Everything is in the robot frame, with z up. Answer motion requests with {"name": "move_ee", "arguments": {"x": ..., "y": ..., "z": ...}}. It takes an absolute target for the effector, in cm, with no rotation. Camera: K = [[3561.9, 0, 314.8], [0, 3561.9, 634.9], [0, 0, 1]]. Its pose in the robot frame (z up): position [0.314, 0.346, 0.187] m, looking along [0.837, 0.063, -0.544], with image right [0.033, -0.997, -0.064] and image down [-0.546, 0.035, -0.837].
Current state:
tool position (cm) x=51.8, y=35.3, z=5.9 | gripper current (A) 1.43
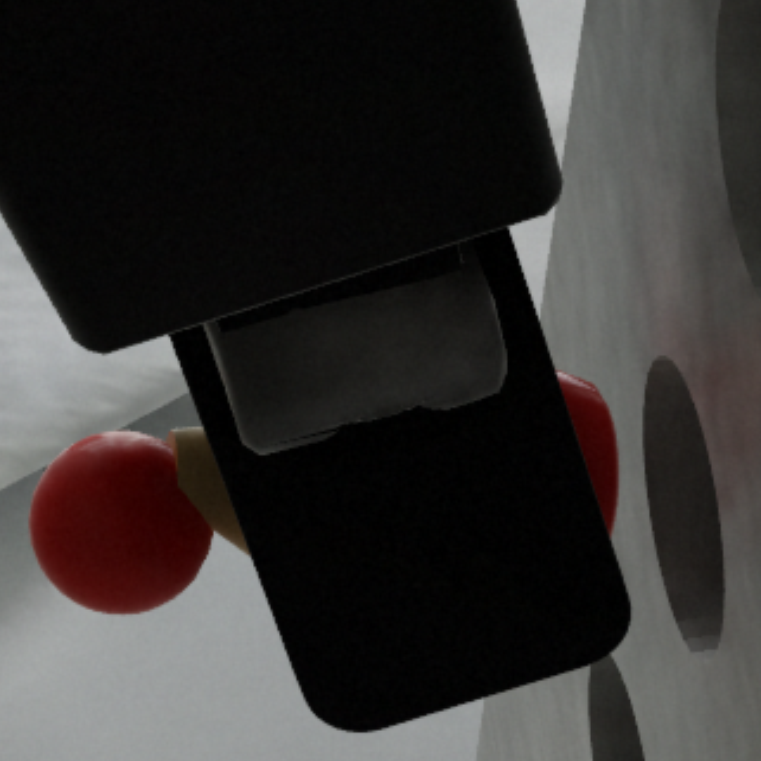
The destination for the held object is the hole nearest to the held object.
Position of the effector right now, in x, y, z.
x=51.8, y=35.3, z=5.9
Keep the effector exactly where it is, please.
{"name": "move_ee", "arguments": {"x": 51.8, "y": 35.3, "z": 5.9}}
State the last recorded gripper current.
1.43 A
